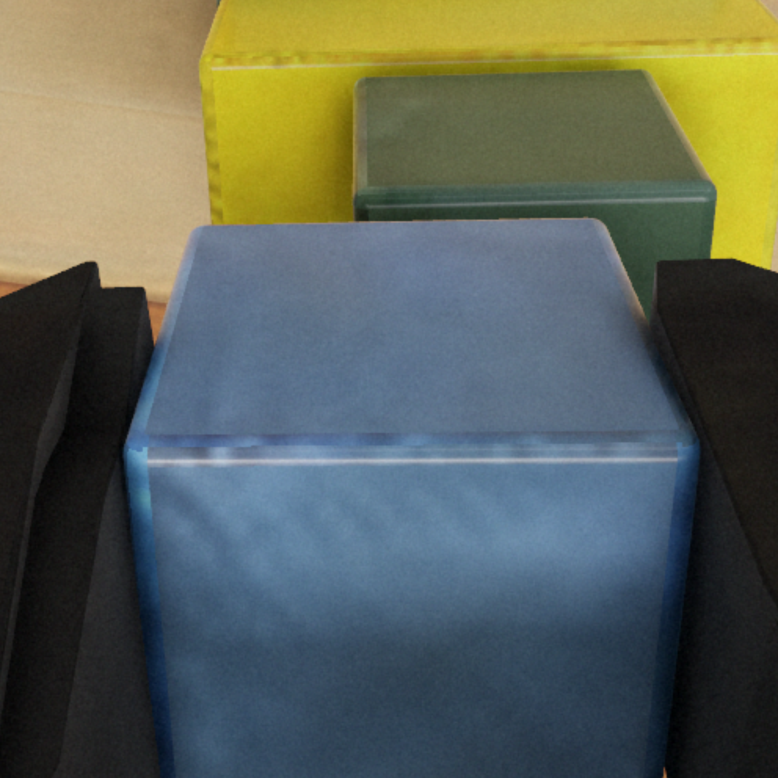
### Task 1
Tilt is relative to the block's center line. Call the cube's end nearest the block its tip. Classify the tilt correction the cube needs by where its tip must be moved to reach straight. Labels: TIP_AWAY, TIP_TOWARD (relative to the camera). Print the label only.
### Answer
TIP_TOWARD
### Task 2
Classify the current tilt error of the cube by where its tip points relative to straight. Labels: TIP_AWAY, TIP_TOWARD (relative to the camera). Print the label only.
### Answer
TIP_AWAY
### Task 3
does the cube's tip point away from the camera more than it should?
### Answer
yes
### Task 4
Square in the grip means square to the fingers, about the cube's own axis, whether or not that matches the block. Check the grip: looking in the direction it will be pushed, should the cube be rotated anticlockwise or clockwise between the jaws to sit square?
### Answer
It should be rotated anticlockwise between the jaws.
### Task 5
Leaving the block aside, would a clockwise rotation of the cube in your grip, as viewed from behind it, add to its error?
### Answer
Yes
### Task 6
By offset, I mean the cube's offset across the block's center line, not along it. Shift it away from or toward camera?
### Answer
Away
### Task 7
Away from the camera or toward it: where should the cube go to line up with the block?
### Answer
Away from it
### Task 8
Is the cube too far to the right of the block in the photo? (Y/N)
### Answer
N
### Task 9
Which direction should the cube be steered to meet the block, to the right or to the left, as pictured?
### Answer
It should be steered to the right.
